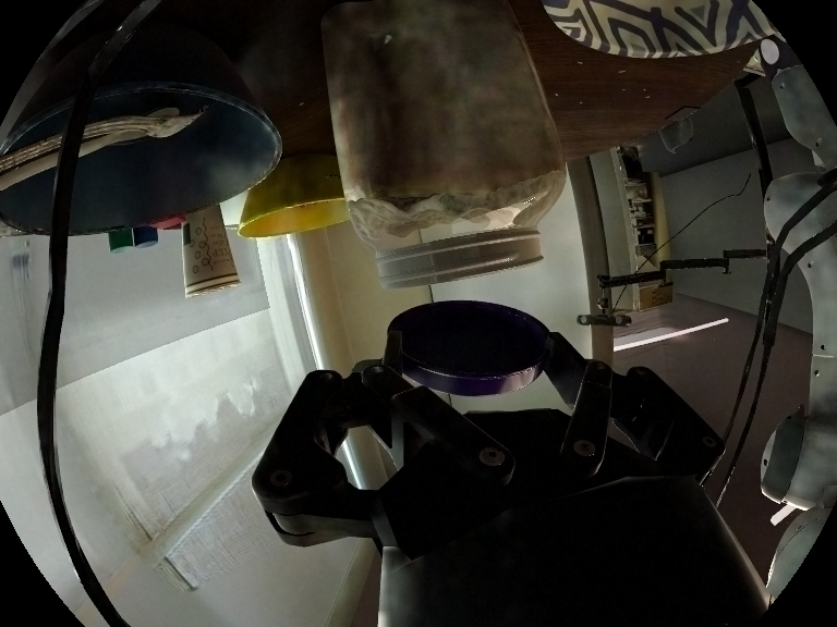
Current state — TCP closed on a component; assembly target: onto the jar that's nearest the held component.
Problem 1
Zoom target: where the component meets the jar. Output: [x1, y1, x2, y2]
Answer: [340, 150, 650, 460]
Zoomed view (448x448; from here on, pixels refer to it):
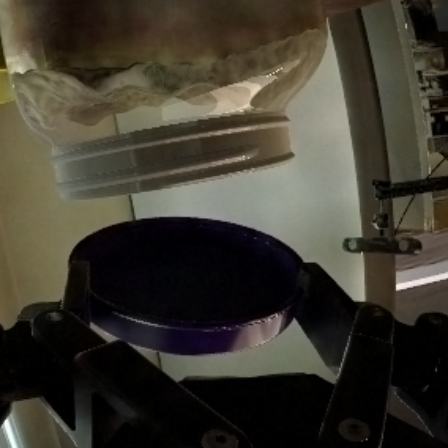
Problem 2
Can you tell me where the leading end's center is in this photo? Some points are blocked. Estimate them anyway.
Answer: (189, 257)
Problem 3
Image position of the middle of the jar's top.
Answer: (176, 178)
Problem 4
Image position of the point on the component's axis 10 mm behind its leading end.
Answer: (187, 280)
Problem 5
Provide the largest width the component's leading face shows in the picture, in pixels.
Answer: 241 px
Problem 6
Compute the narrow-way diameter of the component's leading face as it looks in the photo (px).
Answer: 106 px
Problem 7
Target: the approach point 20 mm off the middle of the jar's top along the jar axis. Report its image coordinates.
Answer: (184, 230)
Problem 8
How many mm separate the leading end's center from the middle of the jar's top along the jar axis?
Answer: 32 mm
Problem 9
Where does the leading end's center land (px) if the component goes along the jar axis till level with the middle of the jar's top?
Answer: (176, 177)
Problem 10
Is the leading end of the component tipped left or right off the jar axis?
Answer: Right
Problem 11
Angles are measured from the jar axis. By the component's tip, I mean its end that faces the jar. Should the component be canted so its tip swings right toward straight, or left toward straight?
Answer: Left
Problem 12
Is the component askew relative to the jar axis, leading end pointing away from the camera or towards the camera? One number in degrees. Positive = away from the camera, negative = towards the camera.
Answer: -11
